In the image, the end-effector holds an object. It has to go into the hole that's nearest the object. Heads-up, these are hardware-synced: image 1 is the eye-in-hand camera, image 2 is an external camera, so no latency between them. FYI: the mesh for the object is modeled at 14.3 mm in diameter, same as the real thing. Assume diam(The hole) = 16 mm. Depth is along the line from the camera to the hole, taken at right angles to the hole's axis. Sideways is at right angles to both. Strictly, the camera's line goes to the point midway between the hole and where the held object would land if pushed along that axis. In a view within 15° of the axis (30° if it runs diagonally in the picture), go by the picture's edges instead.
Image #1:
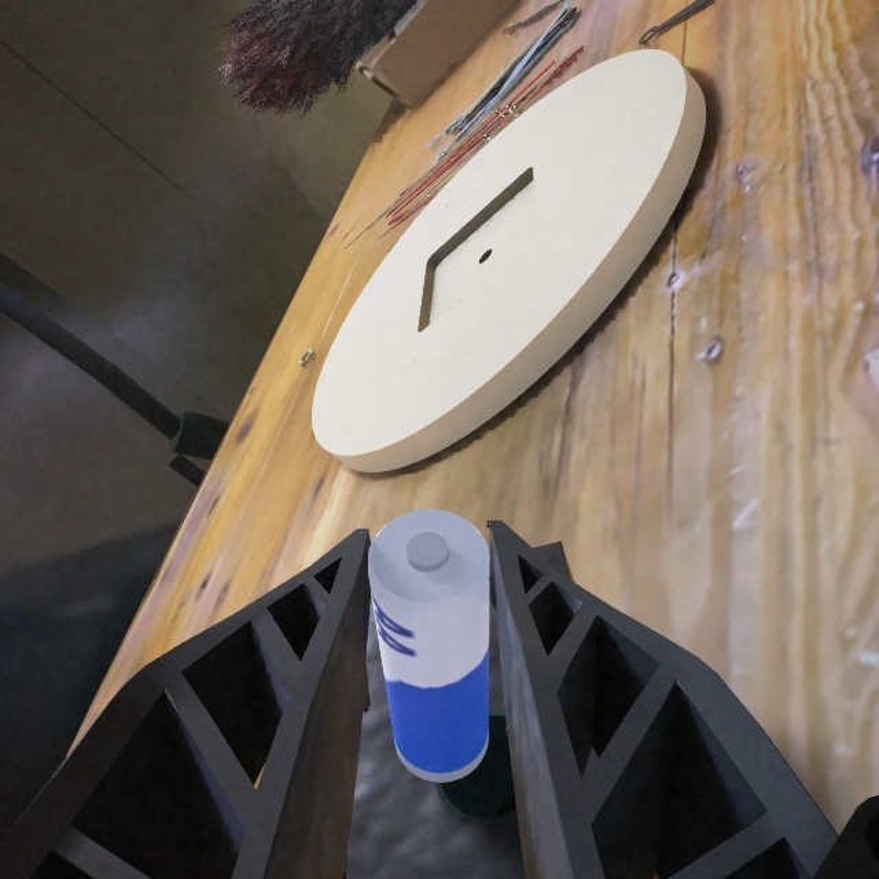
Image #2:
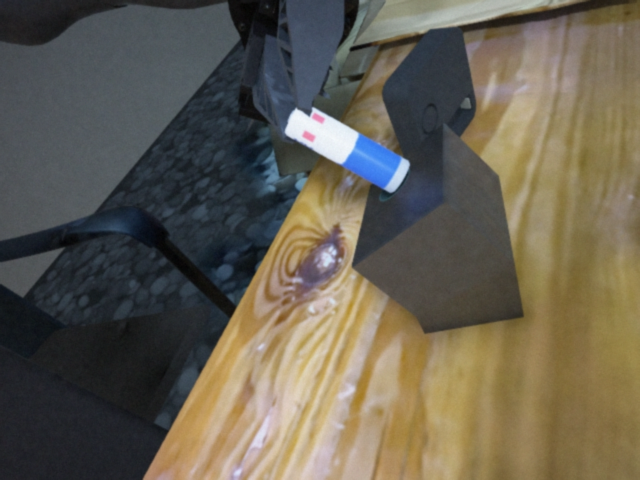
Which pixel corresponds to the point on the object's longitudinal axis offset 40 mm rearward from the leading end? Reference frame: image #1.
(431, 596)

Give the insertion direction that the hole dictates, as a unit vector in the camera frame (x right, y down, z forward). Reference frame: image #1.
[0.28, 0.66, 0.70]

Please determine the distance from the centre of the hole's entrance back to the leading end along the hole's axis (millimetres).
2.2 mm

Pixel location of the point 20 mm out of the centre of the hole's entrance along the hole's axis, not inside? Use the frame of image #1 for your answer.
(454, 703)

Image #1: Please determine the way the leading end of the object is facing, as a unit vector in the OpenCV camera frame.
[0.04, 0.67, 0.74]

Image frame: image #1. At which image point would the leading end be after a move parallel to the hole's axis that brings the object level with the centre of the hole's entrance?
(445, 745)

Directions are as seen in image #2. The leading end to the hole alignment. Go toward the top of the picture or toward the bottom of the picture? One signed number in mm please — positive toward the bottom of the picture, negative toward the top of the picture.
3.7

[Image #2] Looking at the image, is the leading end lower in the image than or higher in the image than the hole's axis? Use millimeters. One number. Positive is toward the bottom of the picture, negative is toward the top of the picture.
-3.7

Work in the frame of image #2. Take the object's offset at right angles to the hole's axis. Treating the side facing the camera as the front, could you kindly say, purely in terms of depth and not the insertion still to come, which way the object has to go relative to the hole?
Toward the back

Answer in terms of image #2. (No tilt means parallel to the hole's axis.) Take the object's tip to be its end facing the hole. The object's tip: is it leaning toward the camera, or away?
toward

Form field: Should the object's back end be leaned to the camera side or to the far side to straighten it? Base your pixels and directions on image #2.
The back end should be leaned 9° to the camera side.

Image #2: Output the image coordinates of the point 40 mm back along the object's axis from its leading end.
(312, 128)

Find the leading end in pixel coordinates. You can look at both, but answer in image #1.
(441, 739)

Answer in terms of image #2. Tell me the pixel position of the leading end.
(401, 178)

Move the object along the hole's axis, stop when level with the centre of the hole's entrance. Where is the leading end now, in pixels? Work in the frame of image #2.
(404, 181)

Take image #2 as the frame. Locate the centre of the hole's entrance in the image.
(394, 184)

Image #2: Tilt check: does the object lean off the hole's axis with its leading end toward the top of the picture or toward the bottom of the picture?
Up

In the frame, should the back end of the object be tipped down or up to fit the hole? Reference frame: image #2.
up

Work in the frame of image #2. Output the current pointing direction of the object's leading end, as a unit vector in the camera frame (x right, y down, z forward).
[0.88, 0.47, 0.09]

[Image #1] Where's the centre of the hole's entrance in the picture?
(489, 764)

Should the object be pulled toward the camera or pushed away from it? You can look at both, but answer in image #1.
pulled

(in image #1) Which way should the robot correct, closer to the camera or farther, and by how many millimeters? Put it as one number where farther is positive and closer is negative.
-6.8 mm
